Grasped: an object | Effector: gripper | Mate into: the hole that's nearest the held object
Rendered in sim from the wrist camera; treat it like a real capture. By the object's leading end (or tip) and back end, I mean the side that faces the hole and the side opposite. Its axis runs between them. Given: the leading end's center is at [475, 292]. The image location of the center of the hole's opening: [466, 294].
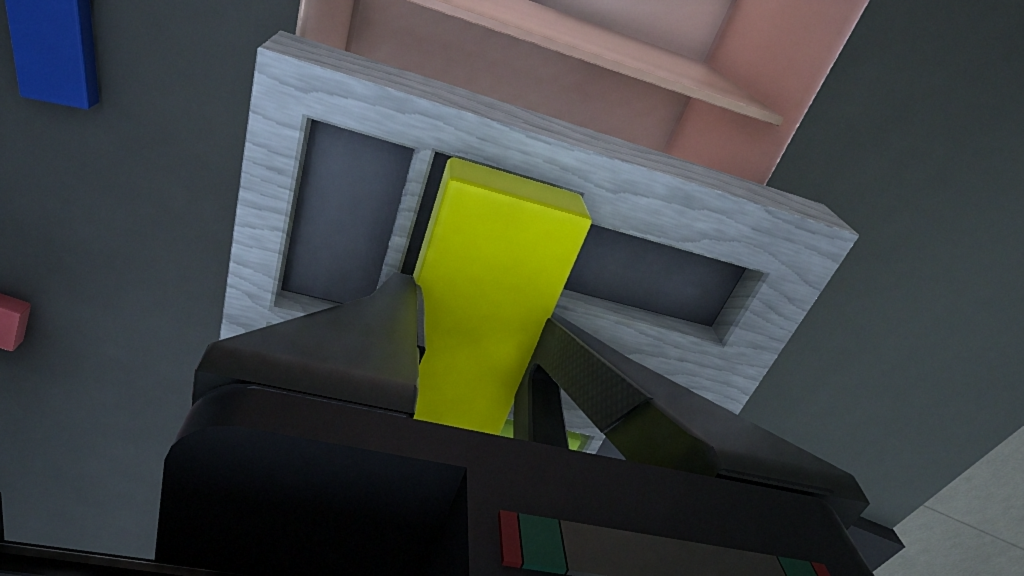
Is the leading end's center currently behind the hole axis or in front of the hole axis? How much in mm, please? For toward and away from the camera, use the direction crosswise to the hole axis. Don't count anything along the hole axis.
2 mm in front
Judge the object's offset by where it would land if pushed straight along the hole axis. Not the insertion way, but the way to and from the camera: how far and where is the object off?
2 mm too close to the camera
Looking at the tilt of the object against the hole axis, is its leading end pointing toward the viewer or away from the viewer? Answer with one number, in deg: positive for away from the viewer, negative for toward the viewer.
0.9
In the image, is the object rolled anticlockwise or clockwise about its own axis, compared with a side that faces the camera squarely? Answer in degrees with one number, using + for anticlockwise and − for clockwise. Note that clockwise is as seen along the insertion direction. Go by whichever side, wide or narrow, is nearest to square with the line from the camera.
-20.0
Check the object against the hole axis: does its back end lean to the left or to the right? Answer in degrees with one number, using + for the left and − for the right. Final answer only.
-0.5
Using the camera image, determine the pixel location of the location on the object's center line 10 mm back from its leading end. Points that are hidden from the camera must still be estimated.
[476, 317]
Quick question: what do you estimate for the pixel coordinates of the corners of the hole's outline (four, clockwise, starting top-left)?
[433, 149], [583, 193], [493, 407], [367, 381]
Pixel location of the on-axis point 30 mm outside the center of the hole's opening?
[468, 380]
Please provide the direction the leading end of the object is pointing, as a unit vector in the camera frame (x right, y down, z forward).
[-0.08, -0.51, 0.86]
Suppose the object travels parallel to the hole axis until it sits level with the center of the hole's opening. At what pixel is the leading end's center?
[474, 286]
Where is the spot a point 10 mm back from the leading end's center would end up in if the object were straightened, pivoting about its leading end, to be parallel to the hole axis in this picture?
[476, 318]
